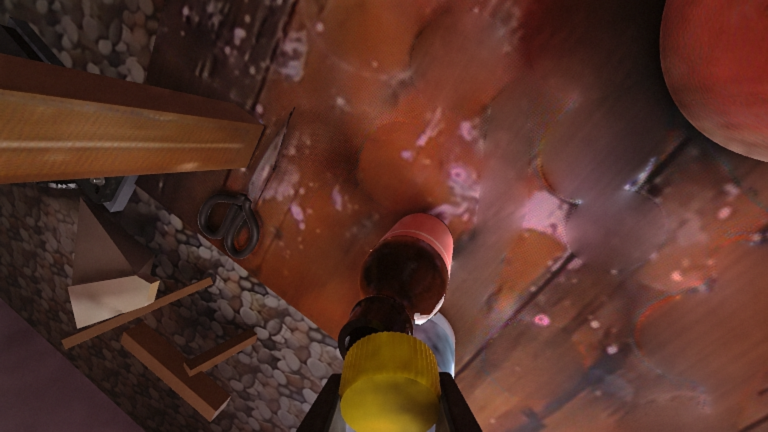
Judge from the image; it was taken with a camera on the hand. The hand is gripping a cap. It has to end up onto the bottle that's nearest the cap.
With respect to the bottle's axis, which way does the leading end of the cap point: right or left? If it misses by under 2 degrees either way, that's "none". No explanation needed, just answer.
Left
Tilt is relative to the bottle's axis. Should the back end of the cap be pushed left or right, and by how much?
Left, 17°
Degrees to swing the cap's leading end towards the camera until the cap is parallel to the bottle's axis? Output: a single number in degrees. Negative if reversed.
-4
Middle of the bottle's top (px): (369, 349)
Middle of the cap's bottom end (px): (390, 366)
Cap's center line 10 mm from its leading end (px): (390, 396)
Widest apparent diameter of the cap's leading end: 93 px
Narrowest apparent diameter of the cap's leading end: 67 px
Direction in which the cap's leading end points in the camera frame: [0.03, -0.38, 0.93]
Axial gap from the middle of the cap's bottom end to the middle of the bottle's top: 5 mm
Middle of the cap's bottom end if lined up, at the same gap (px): (364, 360)
